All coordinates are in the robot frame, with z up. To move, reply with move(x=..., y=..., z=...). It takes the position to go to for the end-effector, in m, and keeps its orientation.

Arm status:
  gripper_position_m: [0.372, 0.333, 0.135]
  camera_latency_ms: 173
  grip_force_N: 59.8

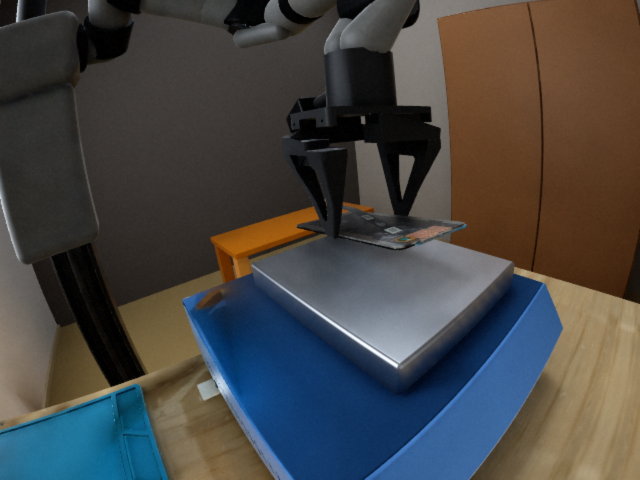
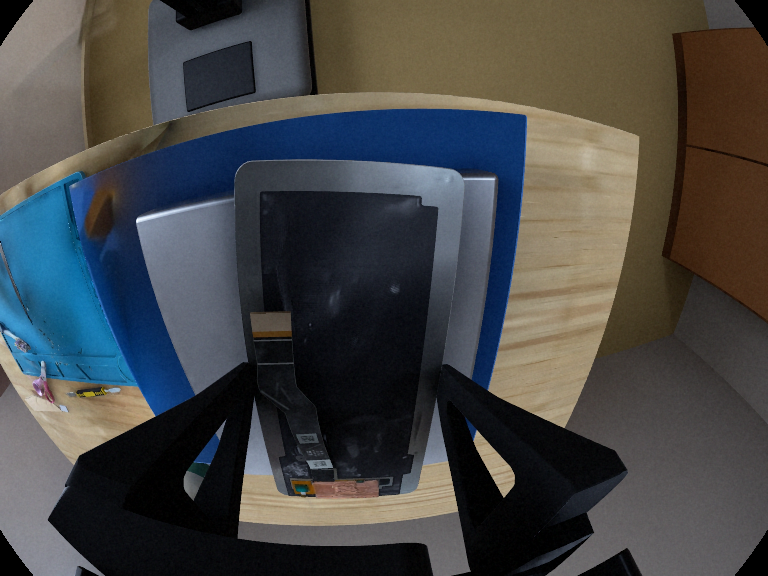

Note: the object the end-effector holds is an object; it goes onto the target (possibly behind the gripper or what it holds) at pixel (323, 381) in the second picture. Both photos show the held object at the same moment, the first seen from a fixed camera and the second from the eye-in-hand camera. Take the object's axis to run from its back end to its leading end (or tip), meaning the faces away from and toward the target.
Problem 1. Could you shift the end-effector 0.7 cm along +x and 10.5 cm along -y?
move(x=0.379, y=0.228, z=0.135)
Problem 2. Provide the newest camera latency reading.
173 ms
